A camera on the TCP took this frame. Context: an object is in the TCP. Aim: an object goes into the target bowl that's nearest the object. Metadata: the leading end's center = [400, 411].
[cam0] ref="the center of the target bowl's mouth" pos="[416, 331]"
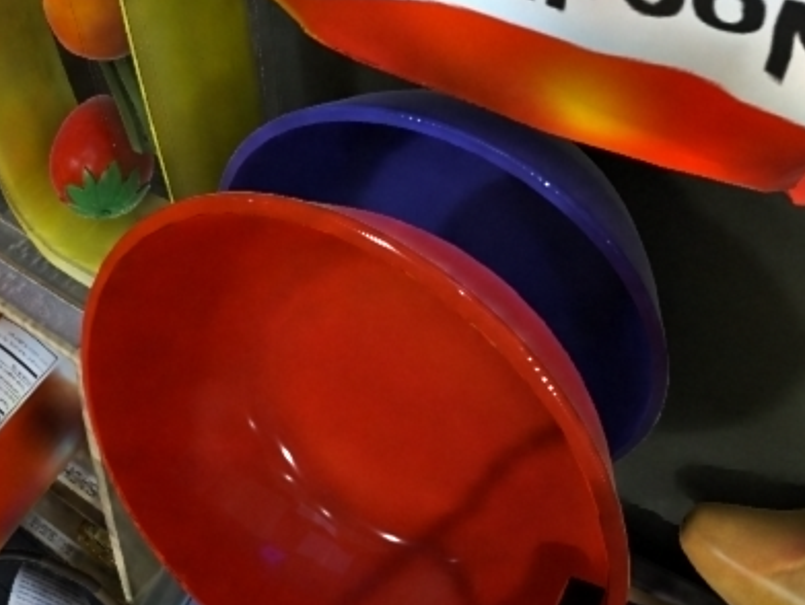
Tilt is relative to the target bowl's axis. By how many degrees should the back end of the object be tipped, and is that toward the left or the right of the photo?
9°, toward the right.

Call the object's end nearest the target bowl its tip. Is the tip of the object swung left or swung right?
It's swung right.

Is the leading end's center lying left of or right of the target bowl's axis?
Right

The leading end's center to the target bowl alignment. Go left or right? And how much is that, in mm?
8.0 mm left

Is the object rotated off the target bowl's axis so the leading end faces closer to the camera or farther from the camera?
Farther

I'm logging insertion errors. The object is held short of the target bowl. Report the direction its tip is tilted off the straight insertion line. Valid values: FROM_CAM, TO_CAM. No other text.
FROM_CAM
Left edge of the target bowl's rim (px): [222, 208]
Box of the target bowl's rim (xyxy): [225, 121, 652, 476]
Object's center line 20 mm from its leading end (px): [361, 451]
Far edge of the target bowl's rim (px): [363, 421]
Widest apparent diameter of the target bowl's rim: 479 px
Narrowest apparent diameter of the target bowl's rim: 288 px
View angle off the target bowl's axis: 56°
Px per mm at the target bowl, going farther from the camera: 2.0
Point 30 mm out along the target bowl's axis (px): [363, 412]
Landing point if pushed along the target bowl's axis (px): [439, 348]
